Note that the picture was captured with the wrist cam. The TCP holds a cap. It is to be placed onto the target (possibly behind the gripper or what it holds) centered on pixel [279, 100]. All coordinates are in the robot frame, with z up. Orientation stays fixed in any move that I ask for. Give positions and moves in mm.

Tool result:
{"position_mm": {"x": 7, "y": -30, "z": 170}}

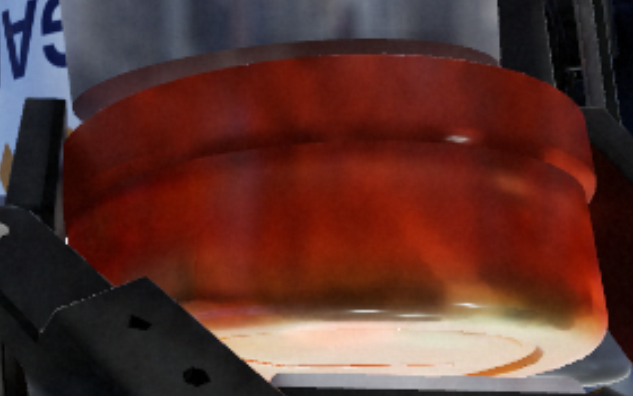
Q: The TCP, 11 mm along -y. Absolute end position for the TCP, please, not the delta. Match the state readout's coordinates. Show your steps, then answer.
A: Now at {"x": 7, "y": -30, "z": 170}
Move by {"x": 0, "y": -11, "z": 0}
x: 7 + 0 = 7
y: -30 - 11 = -41
z: 170 + 0 = 170
=> {"x": 7, "y": -41, "z": 170}
